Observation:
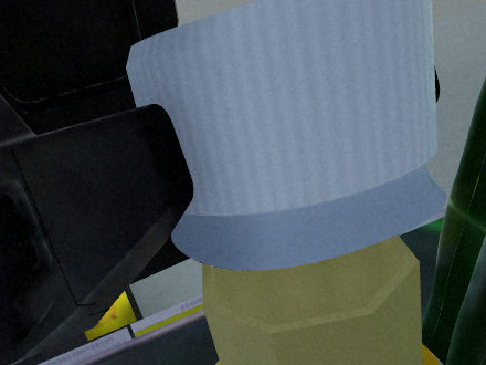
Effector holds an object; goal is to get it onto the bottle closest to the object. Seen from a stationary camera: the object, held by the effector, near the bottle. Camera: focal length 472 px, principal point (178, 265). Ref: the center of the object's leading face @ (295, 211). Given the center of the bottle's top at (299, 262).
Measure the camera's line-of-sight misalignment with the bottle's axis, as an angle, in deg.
58 deg
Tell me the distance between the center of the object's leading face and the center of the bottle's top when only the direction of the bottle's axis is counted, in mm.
6.6 mm
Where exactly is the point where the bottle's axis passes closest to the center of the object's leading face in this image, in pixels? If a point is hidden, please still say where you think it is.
(291, 222)
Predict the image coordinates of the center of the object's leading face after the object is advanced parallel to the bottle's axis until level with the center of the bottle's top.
(301, 249)
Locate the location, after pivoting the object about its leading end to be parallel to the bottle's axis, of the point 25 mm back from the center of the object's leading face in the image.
(262, 25)
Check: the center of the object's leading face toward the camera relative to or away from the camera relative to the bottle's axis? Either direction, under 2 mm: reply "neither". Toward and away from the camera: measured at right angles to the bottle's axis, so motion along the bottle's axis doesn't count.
away
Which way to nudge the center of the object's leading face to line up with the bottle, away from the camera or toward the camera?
toward
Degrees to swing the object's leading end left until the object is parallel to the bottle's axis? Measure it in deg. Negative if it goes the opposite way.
-1
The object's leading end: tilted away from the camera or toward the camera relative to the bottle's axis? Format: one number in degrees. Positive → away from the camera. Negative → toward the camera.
-8
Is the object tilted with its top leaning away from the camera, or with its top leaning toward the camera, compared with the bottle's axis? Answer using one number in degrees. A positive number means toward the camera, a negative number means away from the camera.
-8
